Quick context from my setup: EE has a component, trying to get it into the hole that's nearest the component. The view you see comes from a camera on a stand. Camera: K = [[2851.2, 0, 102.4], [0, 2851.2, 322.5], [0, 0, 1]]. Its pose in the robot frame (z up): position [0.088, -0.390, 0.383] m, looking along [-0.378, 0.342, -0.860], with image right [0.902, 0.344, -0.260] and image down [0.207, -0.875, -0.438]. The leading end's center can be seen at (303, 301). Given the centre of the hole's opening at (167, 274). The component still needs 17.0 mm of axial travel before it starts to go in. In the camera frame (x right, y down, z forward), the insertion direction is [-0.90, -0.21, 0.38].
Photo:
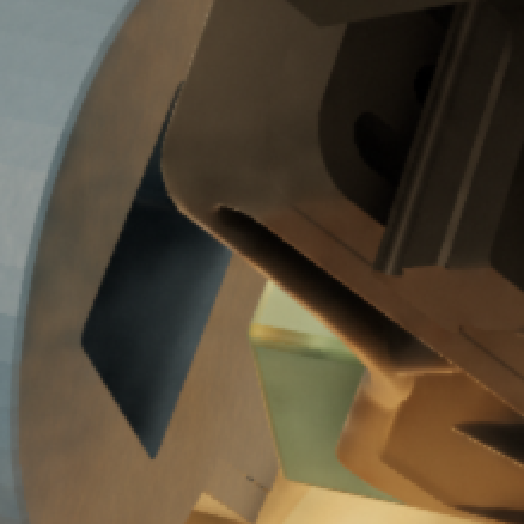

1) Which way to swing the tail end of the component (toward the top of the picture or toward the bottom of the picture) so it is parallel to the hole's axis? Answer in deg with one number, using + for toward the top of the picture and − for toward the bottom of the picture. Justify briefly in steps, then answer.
Leading end at (303, 301)
10 mm back along its center line: (389, 318)
If it were straight, that would be at (388, 320)
The difference has a component of 1.9 px toward the top of the picture
At about 9.19 px/mm, that's 1.9 / 9.19 = 0.2 mm
Its tail end leans asin(0.2 / 10) = 1° that way, so its leading end points toward the bottom of the picture
Final answer: -1

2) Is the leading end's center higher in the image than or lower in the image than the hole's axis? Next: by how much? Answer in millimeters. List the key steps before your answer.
Leading end at (303, 301), hole at (167, 274)
Gap along the axis ≈ 17.0 mm
Pushed straight in, it lands at (162, 270)
Its miss has a component of 3.2 px toward the top of the picture
Scale that way ≈ 8.88 px/mm
Offset = 3.2 / 8.88 = 0.4 mm
Final answer: Higher, 0.4 mm

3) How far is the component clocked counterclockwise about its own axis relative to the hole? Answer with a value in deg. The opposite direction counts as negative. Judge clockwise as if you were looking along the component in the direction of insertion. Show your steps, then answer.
Across its leading end, its midline runs from (259, 413) to (344, 194)
Matched to the hole, that would run from (263, 423) to (341, 182)
So it's rolled about 9° clockwise
Final answer: -9

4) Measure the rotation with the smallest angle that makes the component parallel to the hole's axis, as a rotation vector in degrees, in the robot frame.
[0, -2, -2]

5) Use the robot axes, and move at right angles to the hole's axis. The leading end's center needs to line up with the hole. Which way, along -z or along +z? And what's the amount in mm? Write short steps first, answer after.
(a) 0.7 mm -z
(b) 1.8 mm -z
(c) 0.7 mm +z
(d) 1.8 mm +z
Move toward the bottom of the picture ≈ 0.4 mm, along [0.00, -0.92, -0.39]
Move to the far side ≈ 1.8 mm, along [0.00, 0.39, -0.92]
z: 0.4 × -0.39 + 1.8 × -0.92 = -1.8 mm
Final answer: b

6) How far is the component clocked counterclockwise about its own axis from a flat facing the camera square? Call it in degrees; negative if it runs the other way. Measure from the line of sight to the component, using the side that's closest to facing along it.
-32

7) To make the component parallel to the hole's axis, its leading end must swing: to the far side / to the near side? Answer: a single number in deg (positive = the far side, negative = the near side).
2

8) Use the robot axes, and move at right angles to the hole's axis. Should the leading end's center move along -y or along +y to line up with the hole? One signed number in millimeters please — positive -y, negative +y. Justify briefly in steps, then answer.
Move toward the bottom of the picture ≈ 0.4 mm, along [0.00, -0.92, -0.39]
Move to the far side ≈ 1.8 mm, along [0.00, 0.39, -0.92]
y: 0.4 × -0.92 + 1.8 × 0.39 = 0.3 mm
Final answer: -0.3
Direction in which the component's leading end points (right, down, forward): [-0.92, -0.19, 0.34]
